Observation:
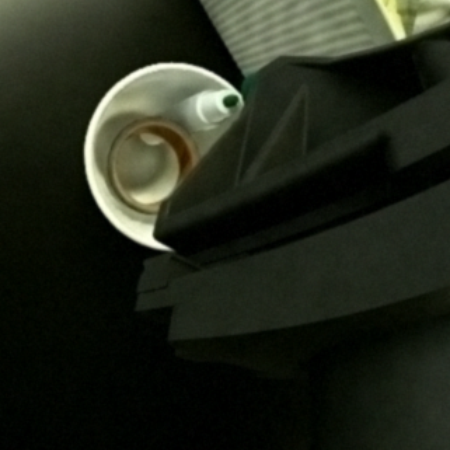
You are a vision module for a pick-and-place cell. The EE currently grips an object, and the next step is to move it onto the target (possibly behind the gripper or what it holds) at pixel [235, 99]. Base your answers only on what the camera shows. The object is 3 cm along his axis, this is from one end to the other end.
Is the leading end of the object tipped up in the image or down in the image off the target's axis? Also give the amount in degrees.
0°
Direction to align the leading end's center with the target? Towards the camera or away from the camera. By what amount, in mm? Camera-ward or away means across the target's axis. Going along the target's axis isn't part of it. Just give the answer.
towards, 4.4 mm
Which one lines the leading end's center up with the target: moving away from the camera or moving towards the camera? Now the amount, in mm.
towards, 4.4 mm
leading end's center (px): [257, 93]
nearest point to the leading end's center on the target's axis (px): [248, 96]
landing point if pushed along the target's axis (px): [244, 96]
